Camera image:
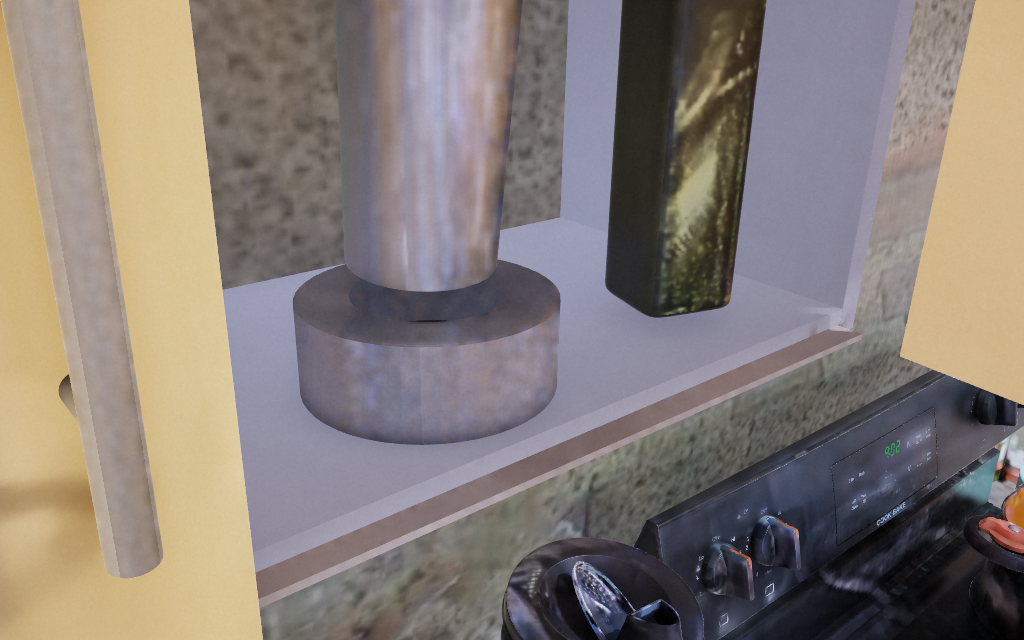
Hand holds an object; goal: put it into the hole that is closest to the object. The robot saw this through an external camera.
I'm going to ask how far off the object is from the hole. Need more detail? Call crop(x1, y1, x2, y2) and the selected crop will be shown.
crop(190, 0, 750, 560)
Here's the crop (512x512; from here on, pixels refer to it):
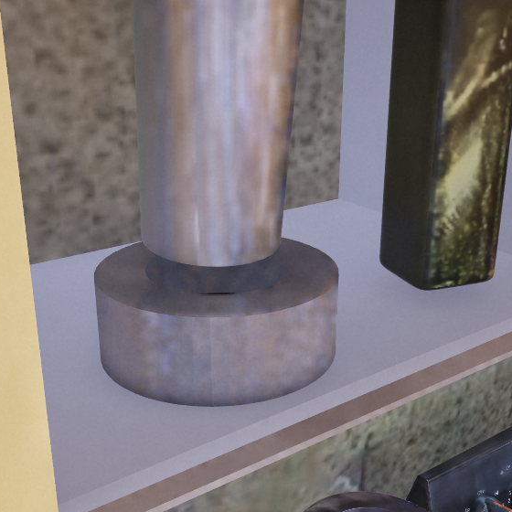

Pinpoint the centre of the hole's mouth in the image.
[218, 267]

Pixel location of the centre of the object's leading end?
[211, 238]

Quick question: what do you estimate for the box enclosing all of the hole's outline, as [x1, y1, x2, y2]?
[145, 244, 289, 294]

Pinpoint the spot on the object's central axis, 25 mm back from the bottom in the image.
[213, 192]

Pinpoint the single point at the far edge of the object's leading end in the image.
[211, 214]

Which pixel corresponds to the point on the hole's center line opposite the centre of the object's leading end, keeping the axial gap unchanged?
[217, 240]

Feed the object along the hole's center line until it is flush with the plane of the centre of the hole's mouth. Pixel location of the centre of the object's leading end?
[212, 265]

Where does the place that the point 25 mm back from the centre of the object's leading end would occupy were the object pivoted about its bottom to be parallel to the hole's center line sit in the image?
[210, 191]

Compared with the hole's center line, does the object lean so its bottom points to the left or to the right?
left

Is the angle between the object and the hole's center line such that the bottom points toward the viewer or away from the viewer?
away

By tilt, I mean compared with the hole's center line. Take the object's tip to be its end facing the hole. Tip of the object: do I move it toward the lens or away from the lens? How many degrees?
Toward the lens, 4°

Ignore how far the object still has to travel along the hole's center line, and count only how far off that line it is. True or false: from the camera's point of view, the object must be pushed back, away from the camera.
False

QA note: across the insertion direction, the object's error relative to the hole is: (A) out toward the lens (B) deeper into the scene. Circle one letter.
B
